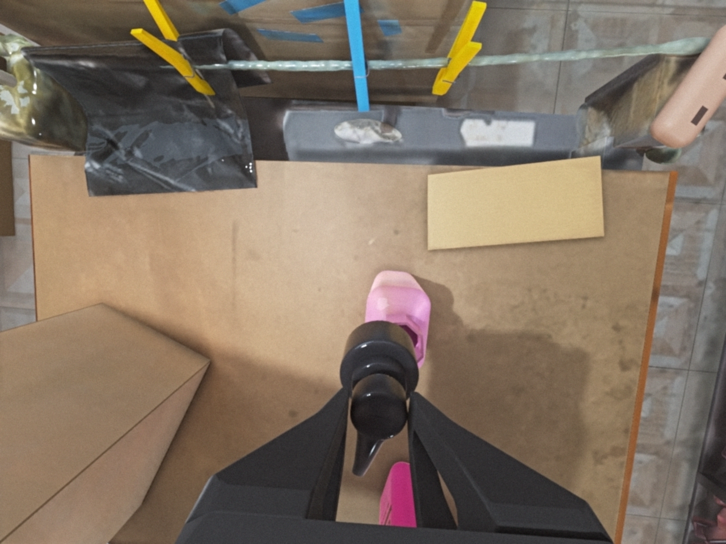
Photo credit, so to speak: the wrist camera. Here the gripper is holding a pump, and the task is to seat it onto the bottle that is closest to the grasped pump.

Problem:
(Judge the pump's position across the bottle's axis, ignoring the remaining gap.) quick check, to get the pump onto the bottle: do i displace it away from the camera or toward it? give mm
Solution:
away from the camera, 2 mm
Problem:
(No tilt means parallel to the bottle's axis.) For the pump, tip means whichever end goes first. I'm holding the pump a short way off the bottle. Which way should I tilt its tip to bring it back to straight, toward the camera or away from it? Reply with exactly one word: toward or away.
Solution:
away
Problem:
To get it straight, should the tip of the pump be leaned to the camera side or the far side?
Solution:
Lean it 7° to the far side.
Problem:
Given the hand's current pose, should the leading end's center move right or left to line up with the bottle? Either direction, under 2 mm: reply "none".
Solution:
right
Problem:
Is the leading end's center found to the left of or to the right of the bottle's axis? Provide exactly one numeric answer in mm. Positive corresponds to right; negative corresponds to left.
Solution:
-10
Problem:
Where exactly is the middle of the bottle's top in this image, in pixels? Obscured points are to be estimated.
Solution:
(397,347)
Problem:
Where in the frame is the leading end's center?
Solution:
(379,353)
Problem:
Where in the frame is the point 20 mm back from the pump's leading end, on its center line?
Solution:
(379,374)
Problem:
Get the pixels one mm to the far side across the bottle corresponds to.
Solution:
1.8
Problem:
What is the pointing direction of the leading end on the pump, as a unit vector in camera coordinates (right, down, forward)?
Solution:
[0.05, -0.24, 0.97]
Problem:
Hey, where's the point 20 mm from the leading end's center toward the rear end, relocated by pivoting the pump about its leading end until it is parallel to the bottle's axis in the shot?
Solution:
(378,368)
